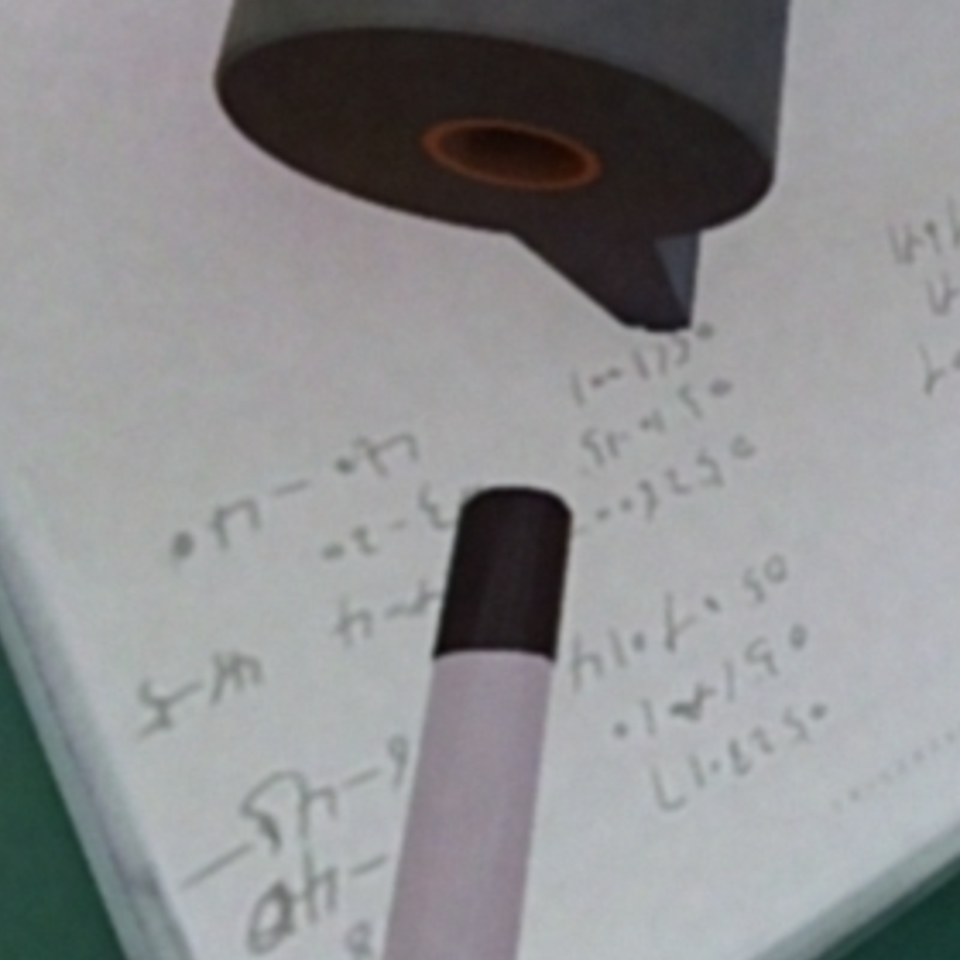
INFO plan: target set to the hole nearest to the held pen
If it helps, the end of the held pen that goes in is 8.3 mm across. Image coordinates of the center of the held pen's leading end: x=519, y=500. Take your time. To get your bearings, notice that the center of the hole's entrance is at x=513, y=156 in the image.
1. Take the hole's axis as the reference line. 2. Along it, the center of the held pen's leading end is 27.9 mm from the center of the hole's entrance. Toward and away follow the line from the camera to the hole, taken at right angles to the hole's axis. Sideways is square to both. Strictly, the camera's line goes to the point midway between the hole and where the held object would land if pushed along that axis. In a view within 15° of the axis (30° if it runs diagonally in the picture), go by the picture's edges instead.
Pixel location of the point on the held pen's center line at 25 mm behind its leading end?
x=463, y=870
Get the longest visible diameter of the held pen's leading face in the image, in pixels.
114 px
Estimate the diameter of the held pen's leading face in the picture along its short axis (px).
36 px
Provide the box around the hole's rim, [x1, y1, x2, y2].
[437, 126, 586, 183]
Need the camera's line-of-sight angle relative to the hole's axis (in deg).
68°
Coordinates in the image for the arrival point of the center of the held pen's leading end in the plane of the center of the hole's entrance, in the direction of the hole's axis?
x=568, y=162
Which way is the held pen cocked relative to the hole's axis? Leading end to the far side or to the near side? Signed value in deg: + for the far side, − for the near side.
13
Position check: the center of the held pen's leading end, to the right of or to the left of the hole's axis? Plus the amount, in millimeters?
right, 4 mm
